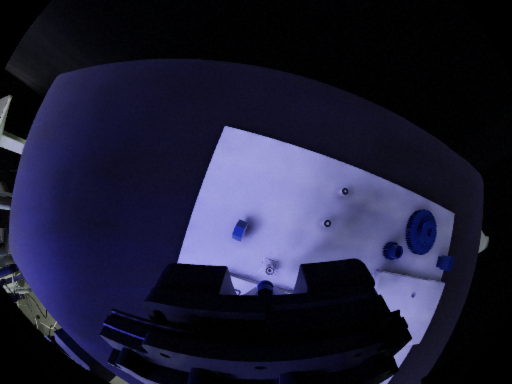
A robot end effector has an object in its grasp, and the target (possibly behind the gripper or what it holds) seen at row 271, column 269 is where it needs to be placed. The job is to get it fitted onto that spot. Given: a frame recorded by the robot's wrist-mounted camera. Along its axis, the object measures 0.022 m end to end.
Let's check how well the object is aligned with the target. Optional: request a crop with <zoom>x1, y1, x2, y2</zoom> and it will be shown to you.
<zoom>210, 240, 310, 340</zoom>
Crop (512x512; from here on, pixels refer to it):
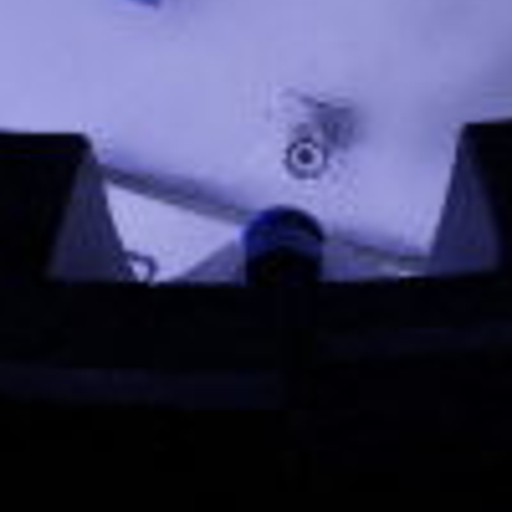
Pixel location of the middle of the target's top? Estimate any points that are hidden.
(306, 160)
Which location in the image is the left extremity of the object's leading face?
(240, 243)
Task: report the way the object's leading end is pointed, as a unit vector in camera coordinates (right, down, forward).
[0.03, -0.02, 1.00]
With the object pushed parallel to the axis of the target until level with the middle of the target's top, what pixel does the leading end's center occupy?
(282, 197)
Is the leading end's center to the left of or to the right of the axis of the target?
left
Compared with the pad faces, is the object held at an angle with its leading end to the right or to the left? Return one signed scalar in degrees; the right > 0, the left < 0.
-1
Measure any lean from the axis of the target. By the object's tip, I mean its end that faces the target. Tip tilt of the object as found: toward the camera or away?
As found, the tip is tilted 10° toward the camera.
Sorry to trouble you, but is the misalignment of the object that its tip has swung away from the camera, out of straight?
No
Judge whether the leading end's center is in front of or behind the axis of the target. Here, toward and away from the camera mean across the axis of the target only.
behind
